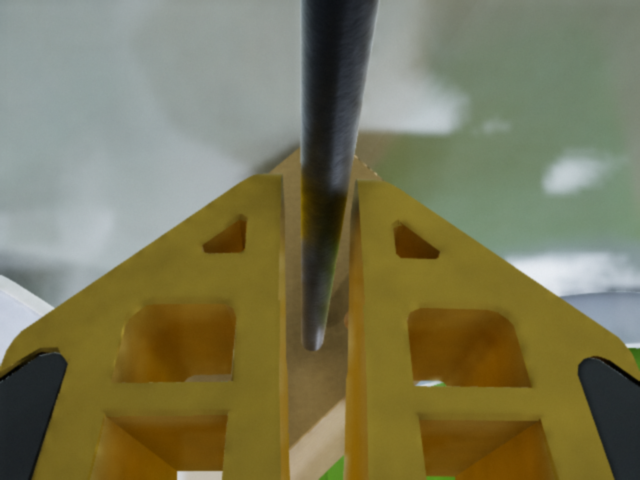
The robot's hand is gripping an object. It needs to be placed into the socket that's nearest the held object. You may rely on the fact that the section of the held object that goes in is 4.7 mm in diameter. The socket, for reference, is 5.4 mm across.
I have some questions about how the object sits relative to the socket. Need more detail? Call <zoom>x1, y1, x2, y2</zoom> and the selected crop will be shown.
<zoom>220, 280, 380, 440</zoom>
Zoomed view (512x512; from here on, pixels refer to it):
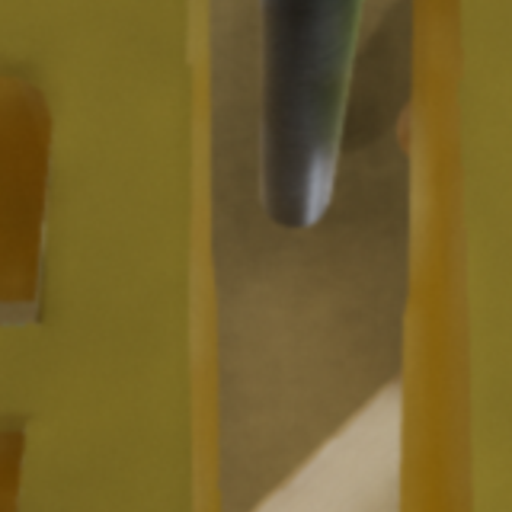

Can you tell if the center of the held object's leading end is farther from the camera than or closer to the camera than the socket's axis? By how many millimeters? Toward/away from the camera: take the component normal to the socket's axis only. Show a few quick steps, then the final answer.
Leading end at (294, 198), socket at (439, 128)
Gap along the axis ≈ 2.3 mm
Pushed straight in, it lands at (299, 209)
Its miss has a component of 36.0 px closer to the camera
Scale that way ≈ 15.0 px/mm
Offset = 36.0 / 15.0 = 2.4 mm
=> Closer, 2.4 mm

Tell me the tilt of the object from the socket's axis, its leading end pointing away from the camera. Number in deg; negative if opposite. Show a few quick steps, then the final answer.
If it were straight, the object would be seen about 19° from end-on
It's seen about 16° from end-on
Its tail end leans 19 - 16 = 3° closer to the camera, so its leading end points farther from the camera
=> 3

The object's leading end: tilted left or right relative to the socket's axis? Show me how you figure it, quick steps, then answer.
Leading end at (294, 198)
30 mm back along its center line: (307, 32)
If it were straight, that would be at (219, 17)
The difference has a component of 79.9 px right
At about 19.74 px/mm, that's 79.9 / 19.74 = 4.0 mm
Its tail end leans asin(4.0 / 30) = 8° that way, so its leading end points left
=> Left
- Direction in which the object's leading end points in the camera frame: [-0.03, 0.41, 0.91]
